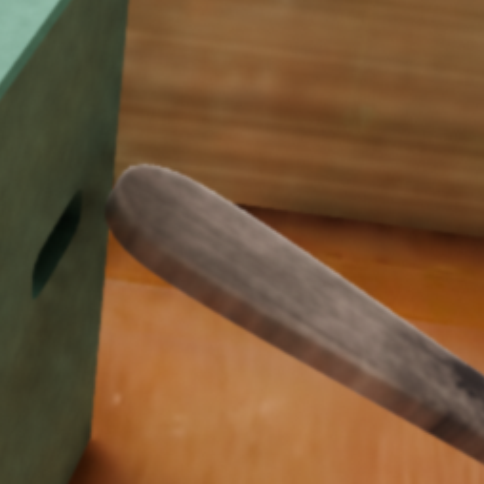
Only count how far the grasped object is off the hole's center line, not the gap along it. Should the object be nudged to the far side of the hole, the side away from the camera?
No

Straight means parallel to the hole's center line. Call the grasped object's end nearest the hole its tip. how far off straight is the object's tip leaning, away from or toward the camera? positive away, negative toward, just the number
-13.8°

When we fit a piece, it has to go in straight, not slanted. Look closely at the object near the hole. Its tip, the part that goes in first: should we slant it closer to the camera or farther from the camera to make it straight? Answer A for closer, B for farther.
B

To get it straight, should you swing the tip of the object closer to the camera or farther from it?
farther

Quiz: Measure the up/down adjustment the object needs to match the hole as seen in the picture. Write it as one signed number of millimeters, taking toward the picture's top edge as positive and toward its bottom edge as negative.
-8 mm

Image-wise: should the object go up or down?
Down

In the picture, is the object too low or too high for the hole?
It's too high in the picture.

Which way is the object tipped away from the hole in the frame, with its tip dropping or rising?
rising

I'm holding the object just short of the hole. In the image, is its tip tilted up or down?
Up

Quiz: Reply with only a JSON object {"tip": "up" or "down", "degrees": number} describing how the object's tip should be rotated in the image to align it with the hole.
{"tip": "down", "degrees": 14.3}
